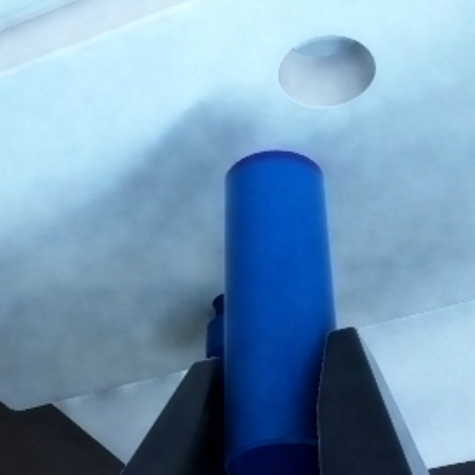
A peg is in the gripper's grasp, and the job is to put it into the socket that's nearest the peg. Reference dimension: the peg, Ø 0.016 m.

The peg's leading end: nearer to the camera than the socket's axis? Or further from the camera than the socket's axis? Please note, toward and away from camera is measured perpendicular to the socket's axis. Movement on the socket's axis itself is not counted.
nearer
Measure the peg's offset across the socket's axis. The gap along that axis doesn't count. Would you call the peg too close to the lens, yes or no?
Yes
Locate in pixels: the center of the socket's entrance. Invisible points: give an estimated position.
(326, 73)
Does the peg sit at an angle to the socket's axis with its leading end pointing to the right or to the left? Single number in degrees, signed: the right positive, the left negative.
1
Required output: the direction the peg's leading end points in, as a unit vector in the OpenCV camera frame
[0.01, -0.79, 0.62]
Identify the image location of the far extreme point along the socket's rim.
(328, 107)
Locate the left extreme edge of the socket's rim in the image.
(278, 78)
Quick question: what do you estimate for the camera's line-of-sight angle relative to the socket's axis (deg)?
43
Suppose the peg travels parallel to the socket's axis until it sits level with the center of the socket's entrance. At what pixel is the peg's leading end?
(267, 70)
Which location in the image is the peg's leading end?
(274, 182)
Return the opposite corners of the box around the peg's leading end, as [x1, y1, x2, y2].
[223, 148, 324, 213]
